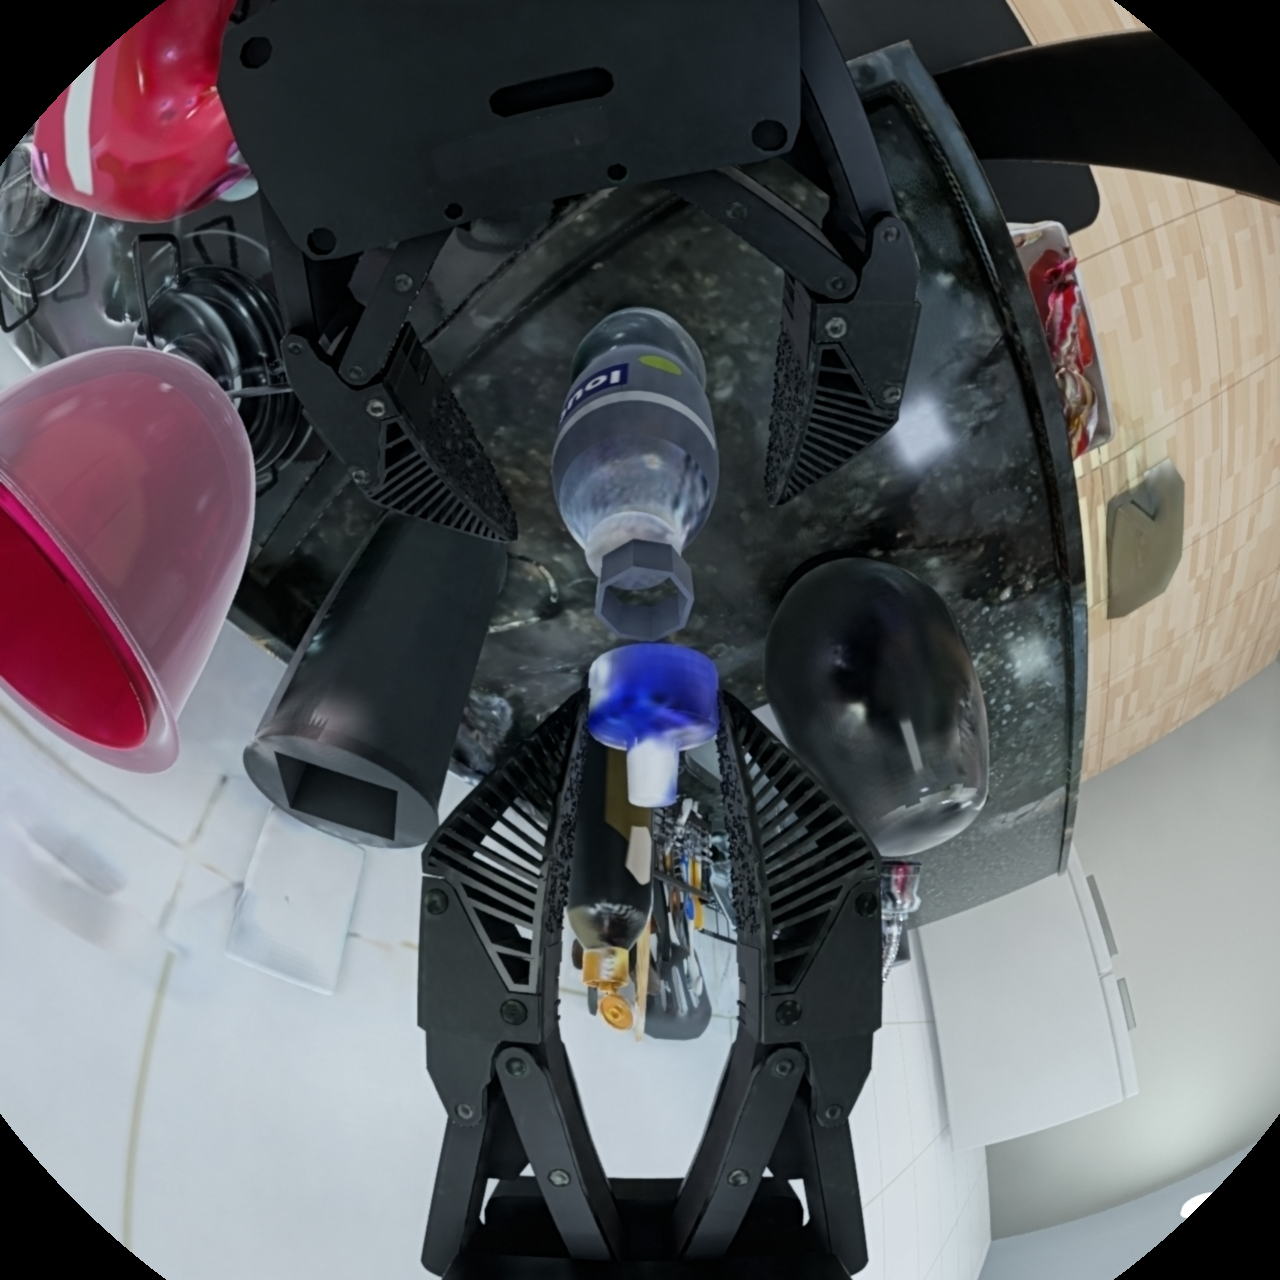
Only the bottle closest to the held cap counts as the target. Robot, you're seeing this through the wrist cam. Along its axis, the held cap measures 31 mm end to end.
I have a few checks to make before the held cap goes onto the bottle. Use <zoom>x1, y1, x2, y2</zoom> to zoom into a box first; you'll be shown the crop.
<zoom>490, 450, 910, 870</zoom>
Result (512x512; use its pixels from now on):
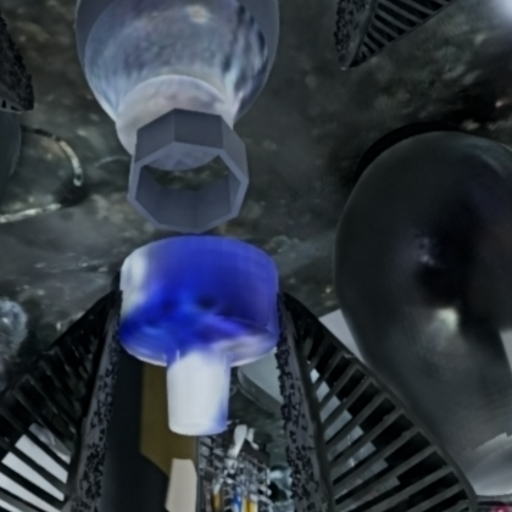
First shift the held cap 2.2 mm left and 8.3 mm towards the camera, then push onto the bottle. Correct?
No. Tilt the held cap's back end 16° towards the camera, pivoting on its leading end. Then make that move, and guide it straight on.
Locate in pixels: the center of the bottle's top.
x=187, y=190
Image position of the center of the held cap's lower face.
x=199, y=271
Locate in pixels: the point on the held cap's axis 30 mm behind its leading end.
x=197, y=424
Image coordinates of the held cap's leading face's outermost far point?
x=199, y=303
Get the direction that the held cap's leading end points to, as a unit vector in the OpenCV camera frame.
[0.02, -0.87, 0.50]
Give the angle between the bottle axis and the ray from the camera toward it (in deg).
41°
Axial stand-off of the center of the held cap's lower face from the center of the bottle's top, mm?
14.4 mm
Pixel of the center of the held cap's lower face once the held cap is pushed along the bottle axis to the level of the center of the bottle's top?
x=198, y=220
